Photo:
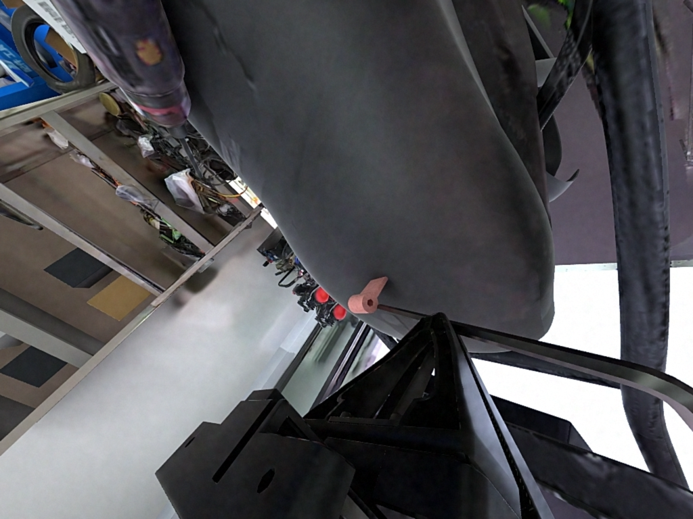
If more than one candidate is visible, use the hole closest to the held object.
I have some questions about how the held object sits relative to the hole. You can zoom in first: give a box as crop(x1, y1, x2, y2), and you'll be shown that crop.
crop(320, 240, 420, 340)
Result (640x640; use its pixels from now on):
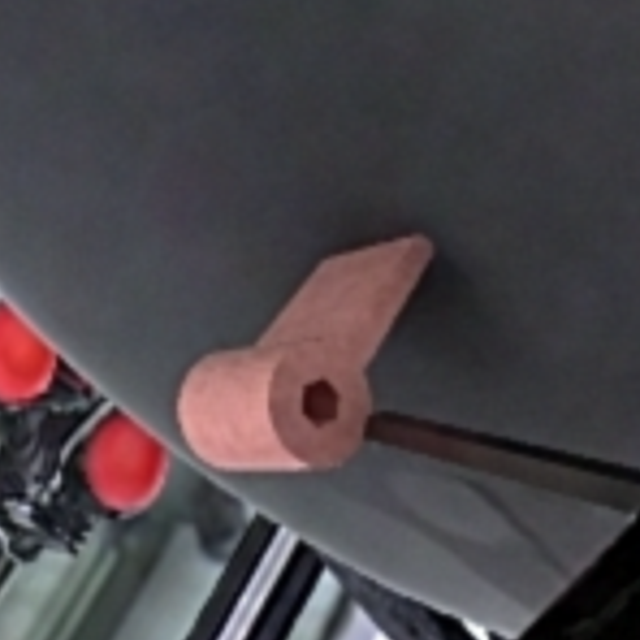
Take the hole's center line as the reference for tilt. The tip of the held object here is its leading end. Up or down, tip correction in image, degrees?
Down 7°
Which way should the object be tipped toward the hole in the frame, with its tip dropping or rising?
dropping
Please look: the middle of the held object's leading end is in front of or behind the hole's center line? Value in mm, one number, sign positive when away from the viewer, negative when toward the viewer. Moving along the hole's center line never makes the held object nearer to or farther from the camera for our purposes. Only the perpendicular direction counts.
8.1
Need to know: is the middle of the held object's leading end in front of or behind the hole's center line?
Behind
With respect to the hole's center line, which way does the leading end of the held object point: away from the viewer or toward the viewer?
Away
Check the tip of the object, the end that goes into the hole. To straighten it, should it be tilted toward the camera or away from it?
Toward the camera
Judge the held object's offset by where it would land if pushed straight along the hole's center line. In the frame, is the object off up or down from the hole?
down
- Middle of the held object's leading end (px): (380, 430)
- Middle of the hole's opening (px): (320, 402)
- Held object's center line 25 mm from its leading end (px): (469, 454)
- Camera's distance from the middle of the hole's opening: 19.4 cm
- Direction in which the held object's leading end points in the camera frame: [-0.27, 0.09, 0.96]
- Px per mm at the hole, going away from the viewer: 6.3
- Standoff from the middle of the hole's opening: 1.7 mm
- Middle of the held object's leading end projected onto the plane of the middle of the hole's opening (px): (372, 431)
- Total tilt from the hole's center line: 15 degrees
